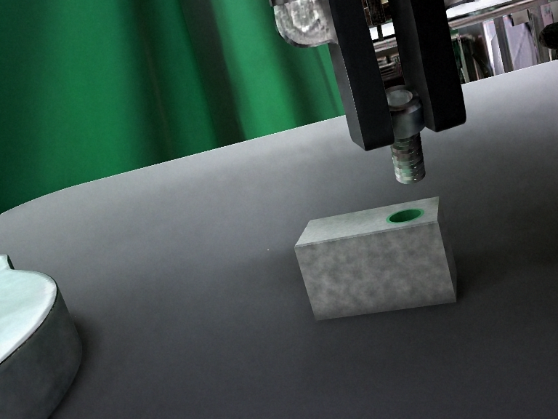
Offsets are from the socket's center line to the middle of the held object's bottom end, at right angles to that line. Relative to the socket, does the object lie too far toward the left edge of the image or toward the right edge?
It lies too far toward the right edge.
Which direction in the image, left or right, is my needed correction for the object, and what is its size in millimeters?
Left, 4 mm
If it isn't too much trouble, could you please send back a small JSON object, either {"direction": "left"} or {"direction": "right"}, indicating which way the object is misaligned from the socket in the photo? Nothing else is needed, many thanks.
{"direction": "right"}
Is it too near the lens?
No
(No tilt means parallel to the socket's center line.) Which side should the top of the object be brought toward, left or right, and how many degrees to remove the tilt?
Left, 3°
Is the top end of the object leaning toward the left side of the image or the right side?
Right side
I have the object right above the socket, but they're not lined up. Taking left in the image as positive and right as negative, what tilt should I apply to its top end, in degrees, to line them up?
3°
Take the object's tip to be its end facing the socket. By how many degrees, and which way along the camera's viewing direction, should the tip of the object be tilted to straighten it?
23° toward the camera
